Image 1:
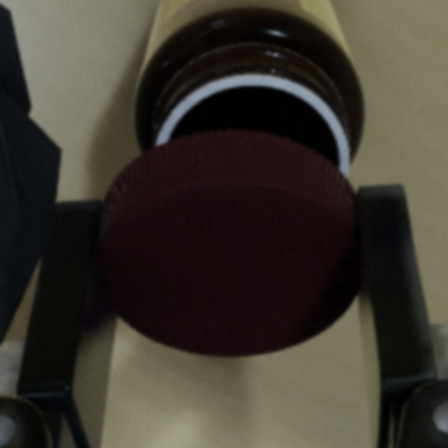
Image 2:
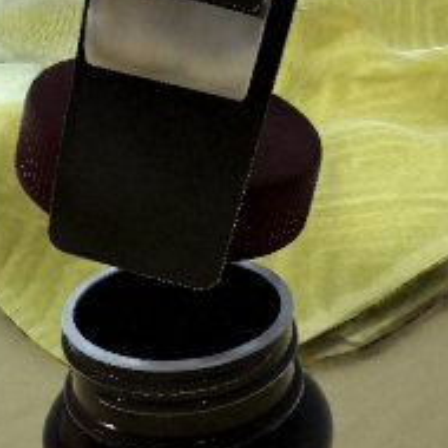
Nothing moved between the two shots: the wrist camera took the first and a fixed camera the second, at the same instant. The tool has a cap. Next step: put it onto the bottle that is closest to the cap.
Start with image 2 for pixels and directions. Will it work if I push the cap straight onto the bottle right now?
Not yet. Swing the cap's back end 15° to the left and 5° away from the viewer, pivoting on its leading end. Move the cap 4 mm away from the viewer. Then guide it straight on.
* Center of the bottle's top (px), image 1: (251, 168)
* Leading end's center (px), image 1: (230, 229)
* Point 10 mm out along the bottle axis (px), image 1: (252, 193)
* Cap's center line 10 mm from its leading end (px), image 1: (230, 276)
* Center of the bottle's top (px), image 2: (177, 304)
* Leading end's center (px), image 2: (162, 183)
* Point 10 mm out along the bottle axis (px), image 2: (172, 245)
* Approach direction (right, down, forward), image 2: [0.08, 0.87, 0.49]
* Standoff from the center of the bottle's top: 21 mm
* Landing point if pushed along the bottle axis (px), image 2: (173, 316)
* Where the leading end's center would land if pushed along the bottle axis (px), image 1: (231, 170)
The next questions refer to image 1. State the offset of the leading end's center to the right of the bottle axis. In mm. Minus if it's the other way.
-4
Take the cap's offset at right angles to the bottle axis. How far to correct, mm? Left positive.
-4 mm
